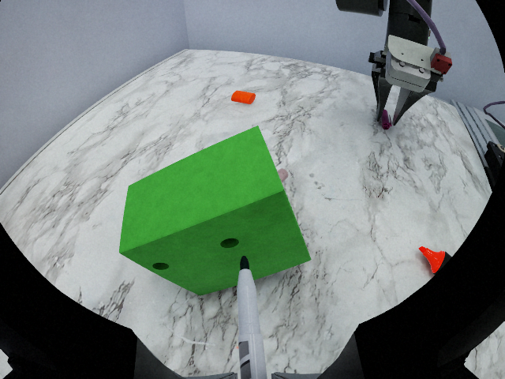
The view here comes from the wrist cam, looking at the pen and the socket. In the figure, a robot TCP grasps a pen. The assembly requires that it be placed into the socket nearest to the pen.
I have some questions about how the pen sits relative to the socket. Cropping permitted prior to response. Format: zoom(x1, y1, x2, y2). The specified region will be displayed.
zoom(180, 200, 300, 320)
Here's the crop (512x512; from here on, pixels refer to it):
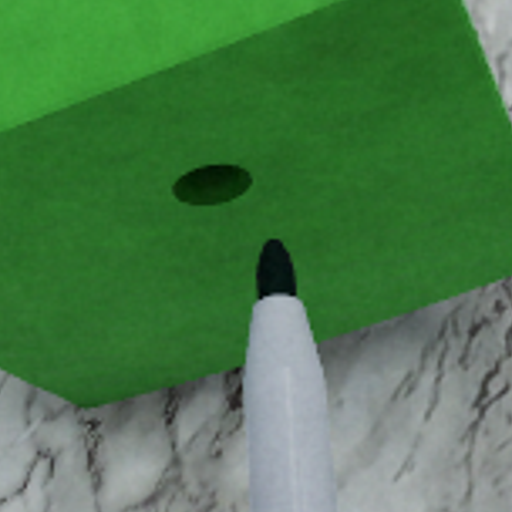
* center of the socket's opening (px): [212, 185]
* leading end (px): [273, 238]
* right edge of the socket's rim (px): [252, 178]
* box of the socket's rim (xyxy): [172, 164, 251, 205]
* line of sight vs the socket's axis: 60°
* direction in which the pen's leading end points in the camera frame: [-0.08, -0.69, 0.71]
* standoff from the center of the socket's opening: 9.2 mm
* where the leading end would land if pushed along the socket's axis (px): [258, 171]
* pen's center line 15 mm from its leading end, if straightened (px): [298, 357]
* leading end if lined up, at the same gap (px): [224, 252]
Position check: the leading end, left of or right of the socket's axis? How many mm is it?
5.8 mm right
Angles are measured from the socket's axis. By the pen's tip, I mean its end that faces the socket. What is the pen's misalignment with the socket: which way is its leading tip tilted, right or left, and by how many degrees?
Right, 7 degrees
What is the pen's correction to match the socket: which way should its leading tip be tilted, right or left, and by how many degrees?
Left, 7 degrees
